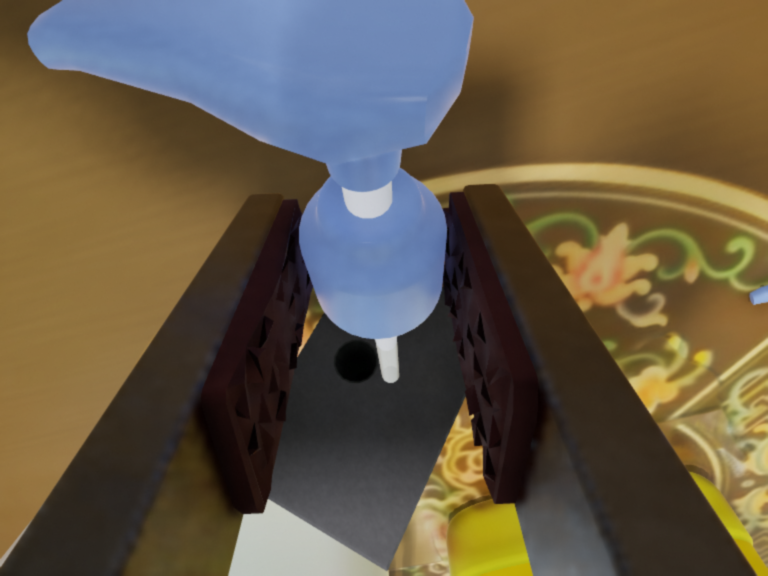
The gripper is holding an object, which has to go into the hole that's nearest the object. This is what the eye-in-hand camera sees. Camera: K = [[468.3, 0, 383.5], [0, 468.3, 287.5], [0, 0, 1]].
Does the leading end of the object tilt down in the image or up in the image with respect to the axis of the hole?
Down
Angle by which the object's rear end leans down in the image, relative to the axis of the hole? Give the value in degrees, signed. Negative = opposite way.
-2
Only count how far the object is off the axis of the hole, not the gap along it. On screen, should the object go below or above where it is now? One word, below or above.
above
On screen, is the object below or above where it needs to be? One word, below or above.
below
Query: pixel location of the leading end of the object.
[390, 374]
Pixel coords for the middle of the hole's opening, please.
[356, 361]
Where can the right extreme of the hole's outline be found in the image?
[376, 360]
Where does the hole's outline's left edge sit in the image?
[335, 361]
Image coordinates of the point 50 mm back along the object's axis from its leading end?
[381, 298]
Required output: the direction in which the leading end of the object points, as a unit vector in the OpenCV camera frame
[0.05, 0.43, 0.90]
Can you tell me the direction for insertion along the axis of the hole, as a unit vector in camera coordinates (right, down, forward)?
[0.04, 0.40, 0.91]
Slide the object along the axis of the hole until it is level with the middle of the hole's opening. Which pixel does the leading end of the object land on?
[391, 377]
